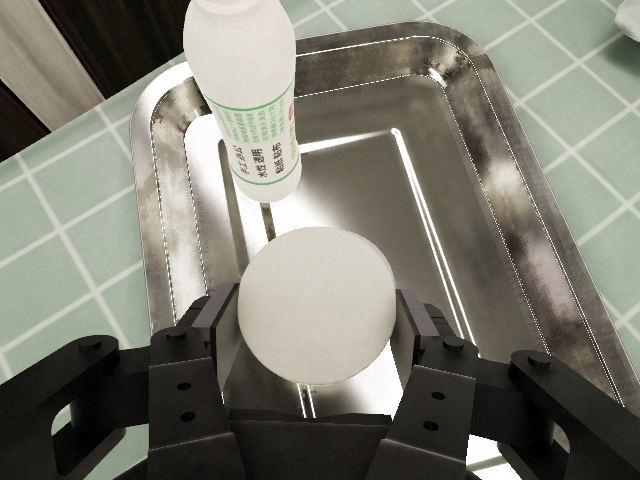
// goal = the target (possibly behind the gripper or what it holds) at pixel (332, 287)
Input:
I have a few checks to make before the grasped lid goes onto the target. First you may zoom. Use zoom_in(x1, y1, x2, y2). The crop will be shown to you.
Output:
zoom_in(140, 120, 410, 390)
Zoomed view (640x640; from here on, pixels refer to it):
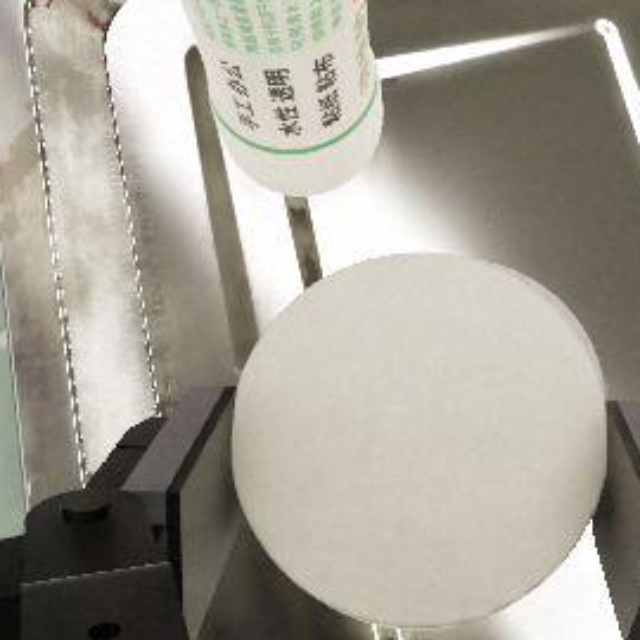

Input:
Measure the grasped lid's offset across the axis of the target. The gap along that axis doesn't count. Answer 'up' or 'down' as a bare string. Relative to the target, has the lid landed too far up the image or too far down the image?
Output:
down

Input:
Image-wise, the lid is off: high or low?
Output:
Low

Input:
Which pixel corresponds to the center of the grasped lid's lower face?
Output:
x=419, y=443

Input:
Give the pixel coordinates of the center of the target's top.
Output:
x=456, y=396

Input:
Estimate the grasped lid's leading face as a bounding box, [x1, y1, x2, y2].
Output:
[241, 276, 597, 630]

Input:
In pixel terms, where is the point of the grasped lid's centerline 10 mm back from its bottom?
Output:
x=419, y=430

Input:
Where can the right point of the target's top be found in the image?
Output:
x=606, y=396

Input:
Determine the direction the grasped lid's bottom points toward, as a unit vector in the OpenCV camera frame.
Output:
[0.00, 0.33, 0.94]

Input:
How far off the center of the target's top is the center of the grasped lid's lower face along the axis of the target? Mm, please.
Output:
Unclear from nearly end-on: probably 0 to 5 mm. A look from the side would help.

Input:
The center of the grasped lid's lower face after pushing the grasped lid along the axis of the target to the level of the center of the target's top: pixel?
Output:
x=419, y=445

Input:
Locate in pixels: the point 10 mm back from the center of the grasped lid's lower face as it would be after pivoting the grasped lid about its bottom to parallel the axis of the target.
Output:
x=419, y=429
